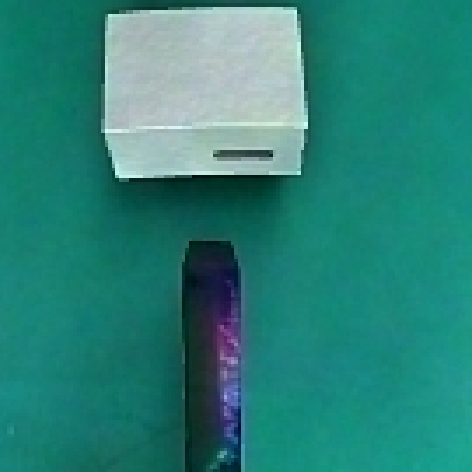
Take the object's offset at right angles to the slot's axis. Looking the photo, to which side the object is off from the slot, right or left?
Left
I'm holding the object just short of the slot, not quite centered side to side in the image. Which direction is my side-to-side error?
Leftward.
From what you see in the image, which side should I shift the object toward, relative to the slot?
The right
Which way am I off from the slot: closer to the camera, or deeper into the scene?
Closer to the camera.
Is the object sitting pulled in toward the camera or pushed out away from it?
Pulled in toward the camera, 15.0 mm.
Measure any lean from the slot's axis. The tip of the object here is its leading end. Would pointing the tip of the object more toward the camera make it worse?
No
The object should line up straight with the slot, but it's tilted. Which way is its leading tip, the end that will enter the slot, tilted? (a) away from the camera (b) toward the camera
a
